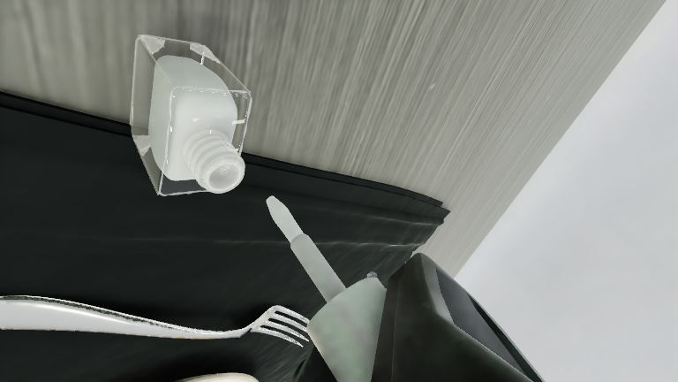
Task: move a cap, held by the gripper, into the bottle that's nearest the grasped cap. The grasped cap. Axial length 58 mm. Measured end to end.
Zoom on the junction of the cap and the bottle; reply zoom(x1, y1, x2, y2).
zoom(130, 60, 360, 290)
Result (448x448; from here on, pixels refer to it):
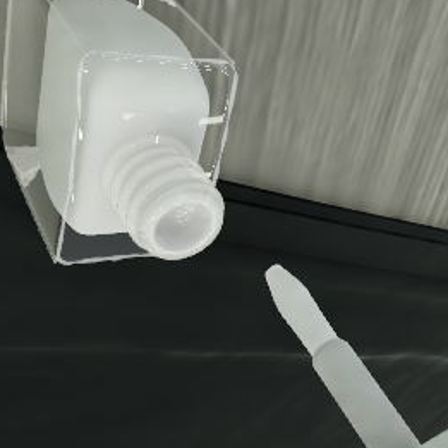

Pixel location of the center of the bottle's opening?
(185, 228)

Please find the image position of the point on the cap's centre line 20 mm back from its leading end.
(372, 415)

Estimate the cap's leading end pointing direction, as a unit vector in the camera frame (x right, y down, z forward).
[-0.57, -0.69, 0.44]

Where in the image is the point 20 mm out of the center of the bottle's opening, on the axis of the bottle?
(260, 341)

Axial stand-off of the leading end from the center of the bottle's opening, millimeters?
14.5 mm

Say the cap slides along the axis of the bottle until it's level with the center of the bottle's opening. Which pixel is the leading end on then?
(217, 195)

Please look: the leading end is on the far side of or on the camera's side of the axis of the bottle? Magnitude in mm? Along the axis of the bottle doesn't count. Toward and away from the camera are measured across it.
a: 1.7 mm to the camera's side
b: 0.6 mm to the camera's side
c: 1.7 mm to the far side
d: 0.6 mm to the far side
a

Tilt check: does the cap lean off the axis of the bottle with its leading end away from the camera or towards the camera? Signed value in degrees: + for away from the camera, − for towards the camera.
-6.5

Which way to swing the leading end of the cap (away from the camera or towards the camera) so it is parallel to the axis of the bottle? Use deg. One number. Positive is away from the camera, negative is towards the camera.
6.5
